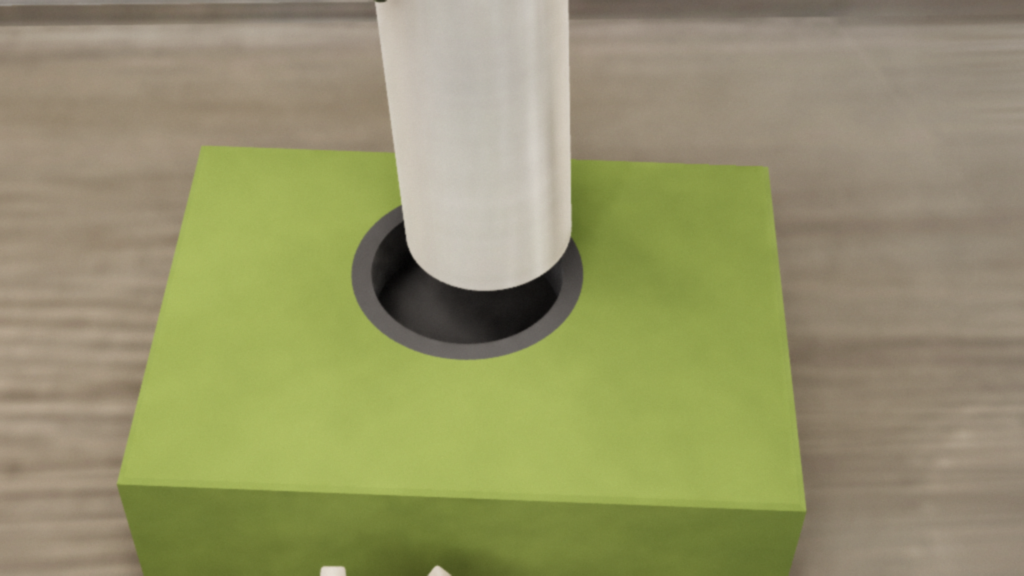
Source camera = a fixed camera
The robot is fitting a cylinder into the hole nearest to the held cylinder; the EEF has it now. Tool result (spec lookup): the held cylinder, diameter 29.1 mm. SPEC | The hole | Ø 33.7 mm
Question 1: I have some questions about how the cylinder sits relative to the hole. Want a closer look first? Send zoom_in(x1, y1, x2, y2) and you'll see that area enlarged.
zoom_in(240, 0, 770, 530)
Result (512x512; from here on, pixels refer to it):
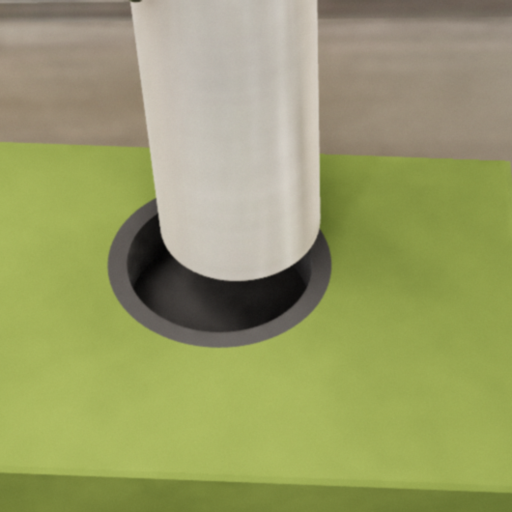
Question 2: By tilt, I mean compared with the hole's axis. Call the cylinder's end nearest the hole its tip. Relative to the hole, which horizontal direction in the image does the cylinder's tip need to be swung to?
Left
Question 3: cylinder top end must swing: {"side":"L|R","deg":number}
{"side":"R","deg":3}
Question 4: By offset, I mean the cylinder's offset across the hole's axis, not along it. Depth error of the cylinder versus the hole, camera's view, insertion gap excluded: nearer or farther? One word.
farther
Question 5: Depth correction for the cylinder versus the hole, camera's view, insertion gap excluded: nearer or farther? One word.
nearer
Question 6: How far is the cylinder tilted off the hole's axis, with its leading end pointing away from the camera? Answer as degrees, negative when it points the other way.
1
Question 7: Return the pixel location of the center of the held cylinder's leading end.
x=240, y=221
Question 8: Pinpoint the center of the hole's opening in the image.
x=219, y=261
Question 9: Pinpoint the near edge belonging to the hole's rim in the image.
x=219, y=332
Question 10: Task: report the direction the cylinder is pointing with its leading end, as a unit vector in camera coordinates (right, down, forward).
[0.04, 0.66, 0.75]
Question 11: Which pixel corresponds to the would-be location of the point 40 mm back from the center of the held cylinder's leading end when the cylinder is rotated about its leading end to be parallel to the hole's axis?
x=241, y=48
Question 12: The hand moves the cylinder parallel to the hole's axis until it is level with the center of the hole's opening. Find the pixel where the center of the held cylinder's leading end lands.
x=240, y=238
